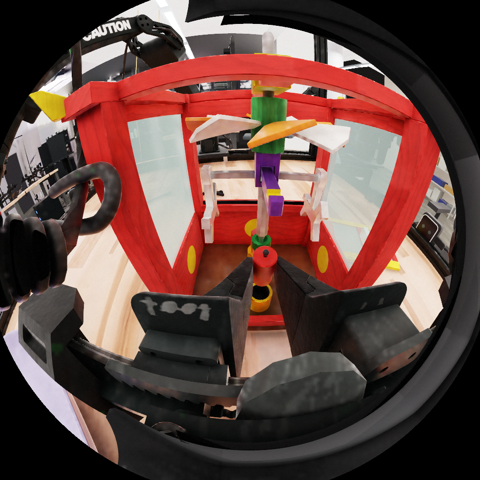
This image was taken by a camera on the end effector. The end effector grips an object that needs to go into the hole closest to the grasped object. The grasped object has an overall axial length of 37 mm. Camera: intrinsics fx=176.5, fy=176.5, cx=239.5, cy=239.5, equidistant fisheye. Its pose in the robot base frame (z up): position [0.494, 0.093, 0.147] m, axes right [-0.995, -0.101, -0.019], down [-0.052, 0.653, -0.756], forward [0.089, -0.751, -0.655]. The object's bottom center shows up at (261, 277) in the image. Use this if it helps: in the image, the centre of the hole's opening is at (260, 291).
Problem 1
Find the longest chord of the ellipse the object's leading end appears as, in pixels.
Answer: 19 px
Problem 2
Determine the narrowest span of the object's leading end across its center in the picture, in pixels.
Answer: 18 px
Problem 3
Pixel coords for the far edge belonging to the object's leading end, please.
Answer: (262, 269)
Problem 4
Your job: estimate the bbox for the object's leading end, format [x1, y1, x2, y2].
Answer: [252, 269, 271, 286]
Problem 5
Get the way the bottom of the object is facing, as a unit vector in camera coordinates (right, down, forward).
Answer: [0.04, 0.57, 0.82]
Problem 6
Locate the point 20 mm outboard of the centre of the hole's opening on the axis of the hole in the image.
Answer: (262, 276)
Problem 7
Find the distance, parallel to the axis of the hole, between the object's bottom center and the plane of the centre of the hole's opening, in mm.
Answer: 18.9 mm
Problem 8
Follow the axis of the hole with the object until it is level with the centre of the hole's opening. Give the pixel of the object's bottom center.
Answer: (260, 291)
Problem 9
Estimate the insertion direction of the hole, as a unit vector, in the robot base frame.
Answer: [0.00, 0.00, -1.00]
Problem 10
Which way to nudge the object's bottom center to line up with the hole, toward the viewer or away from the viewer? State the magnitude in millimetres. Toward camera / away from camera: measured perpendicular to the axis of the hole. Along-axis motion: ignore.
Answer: away, 0.2 mm
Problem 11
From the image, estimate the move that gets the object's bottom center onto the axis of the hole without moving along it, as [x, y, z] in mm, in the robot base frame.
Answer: [-0.1, -0.2, 0.0]
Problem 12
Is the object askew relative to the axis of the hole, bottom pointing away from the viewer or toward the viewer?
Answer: away
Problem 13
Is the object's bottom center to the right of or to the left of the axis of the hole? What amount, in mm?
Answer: left, 0.1 mm
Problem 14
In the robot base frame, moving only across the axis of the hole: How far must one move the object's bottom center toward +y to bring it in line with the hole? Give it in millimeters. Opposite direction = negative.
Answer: -0.2
